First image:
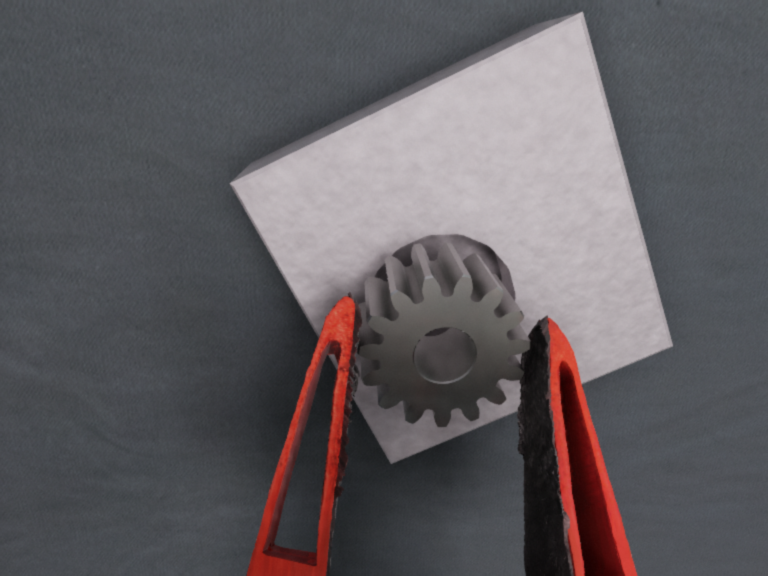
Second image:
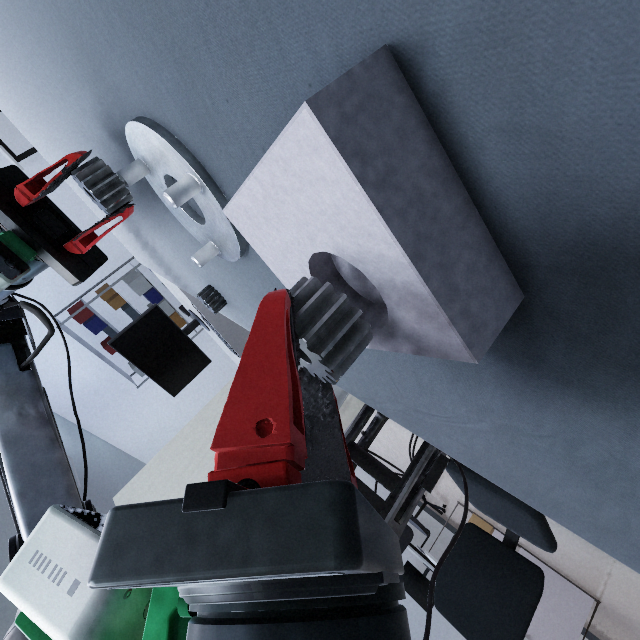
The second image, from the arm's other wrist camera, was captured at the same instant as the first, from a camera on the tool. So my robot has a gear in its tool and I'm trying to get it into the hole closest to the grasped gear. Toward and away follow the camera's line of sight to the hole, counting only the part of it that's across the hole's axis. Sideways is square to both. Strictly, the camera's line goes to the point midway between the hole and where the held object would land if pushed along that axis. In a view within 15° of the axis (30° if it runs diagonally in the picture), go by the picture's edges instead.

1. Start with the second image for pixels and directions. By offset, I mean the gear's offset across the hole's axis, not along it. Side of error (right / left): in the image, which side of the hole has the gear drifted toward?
Right

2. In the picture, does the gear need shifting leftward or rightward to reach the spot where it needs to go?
It needs shifting leftward.

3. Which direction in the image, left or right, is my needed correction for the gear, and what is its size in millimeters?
Left, 2.1 mm

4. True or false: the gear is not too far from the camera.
False
